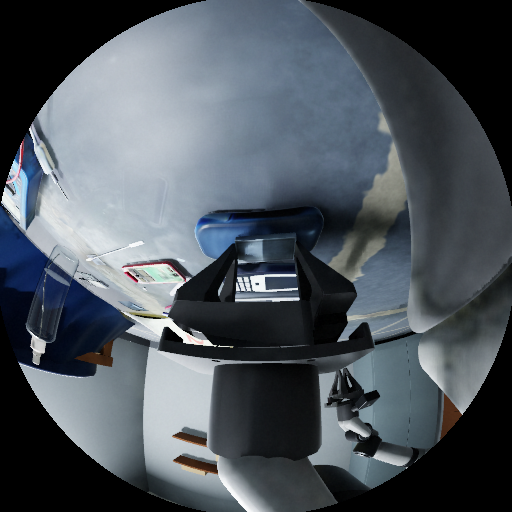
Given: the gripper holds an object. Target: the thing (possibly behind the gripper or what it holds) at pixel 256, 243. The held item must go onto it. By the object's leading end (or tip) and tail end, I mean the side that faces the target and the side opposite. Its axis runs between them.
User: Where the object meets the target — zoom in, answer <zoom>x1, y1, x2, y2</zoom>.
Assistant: <zoom>120, 110, 360, 350</zoom>
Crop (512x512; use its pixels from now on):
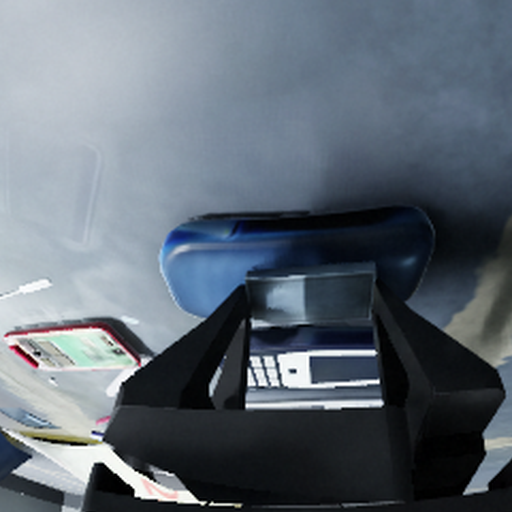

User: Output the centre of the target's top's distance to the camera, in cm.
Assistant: 15.9 cm

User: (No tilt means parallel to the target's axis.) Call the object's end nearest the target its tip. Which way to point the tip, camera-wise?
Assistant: Toward the camera.

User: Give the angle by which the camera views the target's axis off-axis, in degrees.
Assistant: 52°

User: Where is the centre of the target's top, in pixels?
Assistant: [292, 285]

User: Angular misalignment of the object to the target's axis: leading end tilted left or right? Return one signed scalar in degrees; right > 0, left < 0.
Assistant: 0

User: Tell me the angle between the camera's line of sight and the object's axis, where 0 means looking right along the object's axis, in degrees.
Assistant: 47°

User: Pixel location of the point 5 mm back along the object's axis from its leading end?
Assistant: [309, 300]

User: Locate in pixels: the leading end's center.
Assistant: [309, 291]

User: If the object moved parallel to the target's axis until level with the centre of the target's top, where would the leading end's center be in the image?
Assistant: [309, 285]

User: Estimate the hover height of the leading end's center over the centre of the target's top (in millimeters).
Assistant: 2.9 mm

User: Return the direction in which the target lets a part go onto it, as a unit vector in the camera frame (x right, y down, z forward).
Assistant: [0.03, -0.83, 0.56]
